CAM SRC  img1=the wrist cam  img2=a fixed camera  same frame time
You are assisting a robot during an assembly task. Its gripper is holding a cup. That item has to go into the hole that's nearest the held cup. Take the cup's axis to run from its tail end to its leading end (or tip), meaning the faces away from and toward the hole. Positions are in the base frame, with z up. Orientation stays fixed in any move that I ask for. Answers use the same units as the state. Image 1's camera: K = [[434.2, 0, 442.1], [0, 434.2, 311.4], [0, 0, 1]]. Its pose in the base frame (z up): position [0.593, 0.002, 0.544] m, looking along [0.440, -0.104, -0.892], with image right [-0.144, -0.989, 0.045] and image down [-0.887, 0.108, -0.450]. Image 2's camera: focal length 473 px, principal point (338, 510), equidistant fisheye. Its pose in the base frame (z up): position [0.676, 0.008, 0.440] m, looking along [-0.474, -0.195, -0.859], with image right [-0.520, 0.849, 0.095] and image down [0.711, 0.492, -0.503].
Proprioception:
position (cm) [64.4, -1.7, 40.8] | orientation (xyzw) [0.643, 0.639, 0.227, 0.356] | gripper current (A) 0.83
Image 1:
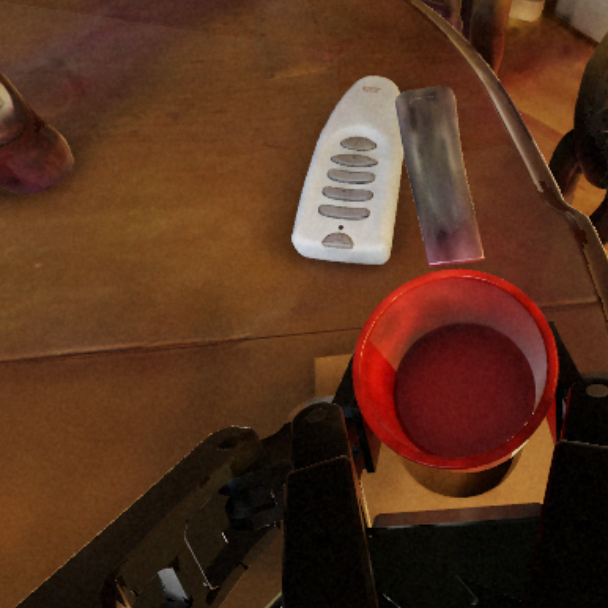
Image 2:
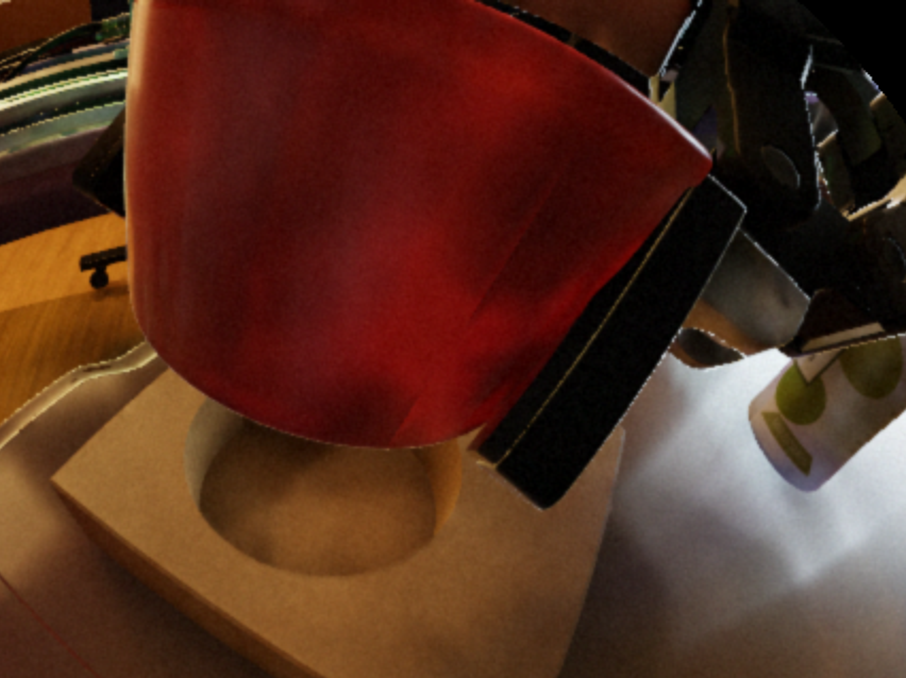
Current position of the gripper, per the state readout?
[64.4, -1.7, 40.8]
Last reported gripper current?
0.83 A
